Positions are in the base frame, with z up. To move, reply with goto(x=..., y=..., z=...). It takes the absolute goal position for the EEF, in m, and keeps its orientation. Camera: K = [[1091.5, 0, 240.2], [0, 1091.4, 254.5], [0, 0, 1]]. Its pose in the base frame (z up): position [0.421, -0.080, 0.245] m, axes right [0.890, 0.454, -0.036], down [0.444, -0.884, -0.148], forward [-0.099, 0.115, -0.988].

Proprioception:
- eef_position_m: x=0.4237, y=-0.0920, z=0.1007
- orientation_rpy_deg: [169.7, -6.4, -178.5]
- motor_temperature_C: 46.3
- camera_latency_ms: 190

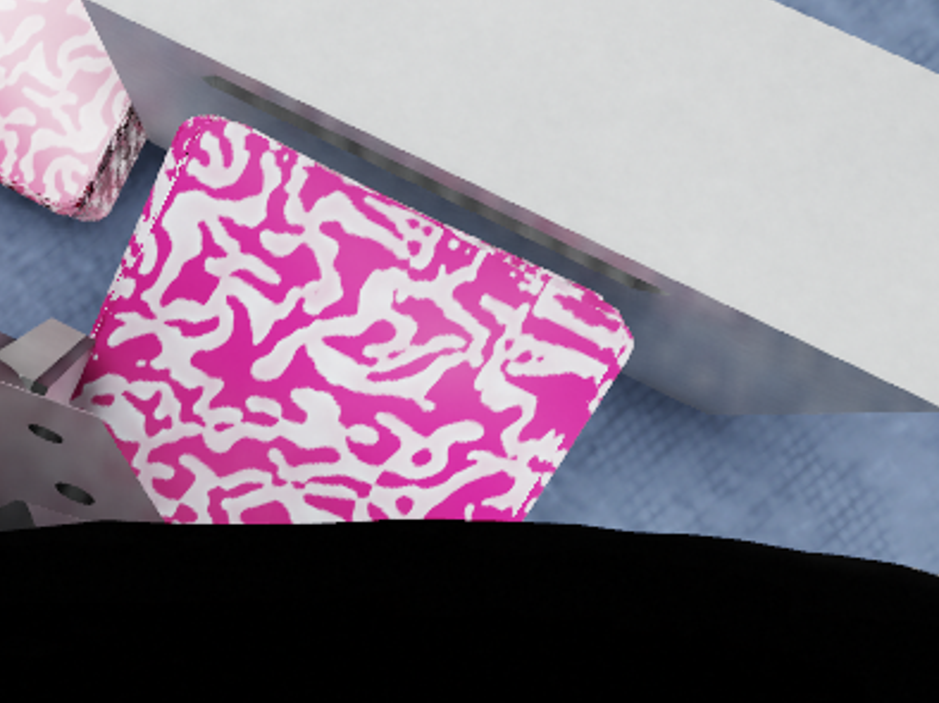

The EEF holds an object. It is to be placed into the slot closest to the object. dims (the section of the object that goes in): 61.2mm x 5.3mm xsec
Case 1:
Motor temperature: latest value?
46.3 C

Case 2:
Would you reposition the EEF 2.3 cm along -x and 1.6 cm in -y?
goto(x=0.4007, y=-0.1080, z=0.1007)
